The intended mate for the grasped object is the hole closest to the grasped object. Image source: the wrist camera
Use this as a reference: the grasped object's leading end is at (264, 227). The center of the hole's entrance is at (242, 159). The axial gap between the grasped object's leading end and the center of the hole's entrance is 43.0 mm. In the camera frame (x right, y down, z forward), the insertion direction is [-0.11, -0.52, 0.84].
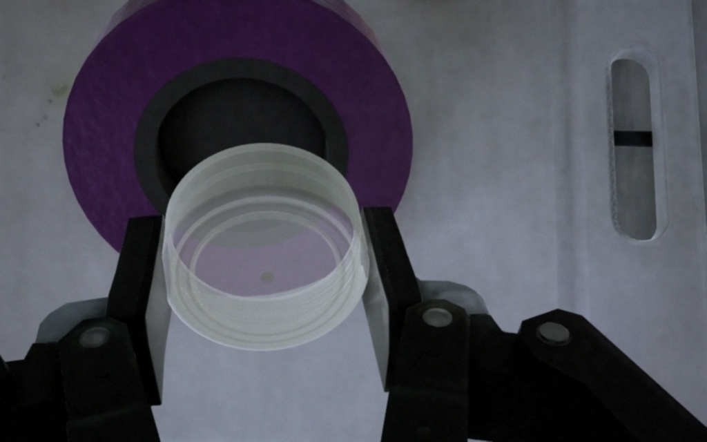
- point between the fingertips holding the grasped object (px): (264, 240)
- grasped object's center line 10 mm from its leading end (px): (265, 254)
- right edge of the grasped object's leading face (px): (359, 226)
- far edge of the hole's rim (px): (243, 232)
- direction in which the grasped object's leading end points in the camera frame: [-0.12, -0.57, 0.81]
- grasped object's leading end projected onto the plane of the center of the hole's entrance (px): (261, 144)
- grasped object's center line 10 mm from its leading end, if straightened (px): (264, 251)
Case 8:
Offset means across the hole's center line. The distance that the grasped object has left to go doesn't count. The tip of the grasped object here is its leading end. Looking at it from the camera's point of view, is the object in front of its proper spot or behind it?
front
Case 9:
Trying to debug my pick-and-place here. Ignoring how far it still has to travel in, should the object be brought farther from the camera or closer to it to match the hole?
Farther
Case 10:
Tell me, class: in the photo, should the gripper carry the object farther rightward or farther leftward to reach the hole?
It should carry it farther leftward.
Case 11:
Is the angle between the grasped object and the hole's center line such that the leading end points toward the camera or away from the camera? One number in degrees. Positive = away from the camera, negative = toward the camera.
-3
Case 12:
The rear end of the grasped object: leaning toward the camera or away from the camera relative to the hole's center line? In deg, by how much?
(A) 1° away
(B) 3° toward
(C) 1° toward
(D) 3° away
D
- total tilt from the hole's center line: 3°
